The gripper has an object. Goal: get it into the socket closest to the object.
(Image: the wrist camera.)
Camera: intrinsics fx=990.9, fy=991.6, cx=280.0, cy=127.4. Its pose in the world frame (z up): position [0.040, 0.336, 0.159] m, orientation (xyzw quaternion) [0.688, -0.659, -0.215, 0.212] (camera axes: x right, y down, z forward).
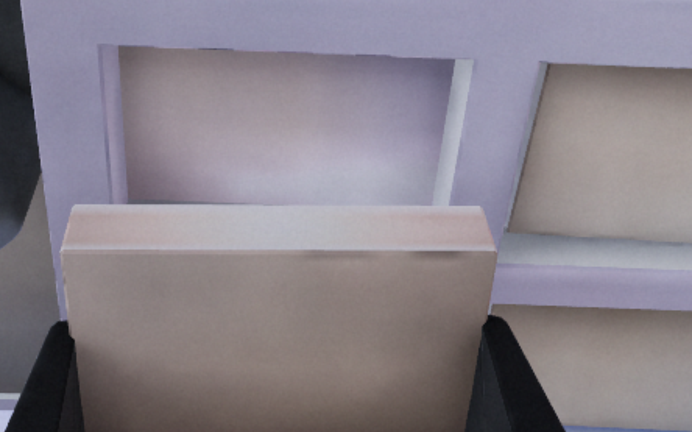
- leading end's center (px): [276, 315]
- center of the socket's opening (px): [282, 162]
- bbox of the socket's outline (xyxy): [99, 44, 476, 263]
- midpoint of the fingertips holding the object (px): [276, 336]
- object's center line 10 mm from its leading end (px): [277, 367]
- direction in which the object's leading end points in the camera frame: [-0.02, -0.51, 0.86]
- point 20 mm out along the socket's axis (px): [280, 245]
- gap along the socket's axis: 32 mm
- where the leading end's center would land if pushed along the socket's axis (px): [280, 173]
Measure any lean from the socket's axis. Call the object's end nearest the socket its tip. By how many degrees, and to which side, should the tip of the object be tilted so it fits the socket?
2° to the right
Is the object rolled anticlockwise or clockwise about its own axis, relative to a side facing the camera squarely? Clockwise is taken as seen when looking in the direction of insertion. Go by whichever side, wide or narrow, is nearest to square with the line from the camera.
clockwise
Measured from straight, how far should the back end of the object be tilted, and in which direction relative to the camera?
4°, away from the camera
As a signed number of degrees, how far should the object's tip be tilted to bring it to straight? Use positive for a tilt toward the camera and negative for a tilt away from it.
+4°
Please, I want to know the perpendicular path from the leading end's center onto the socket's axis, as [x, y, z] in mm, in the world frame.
[2.4, -0.3, 0.0]
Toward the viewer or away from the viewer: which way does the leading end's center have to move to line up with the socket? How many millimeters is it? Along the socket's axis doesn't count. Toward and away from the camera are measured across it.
2 mm toward
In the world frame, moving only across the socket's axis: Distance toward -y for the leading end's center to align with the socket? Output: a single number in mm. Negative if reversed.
0
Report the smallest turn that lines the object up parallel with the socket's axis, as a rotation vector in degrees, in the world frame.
[-2, -4, 0]
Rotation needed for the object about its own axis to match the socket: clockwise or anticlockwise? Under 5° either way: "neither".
neither
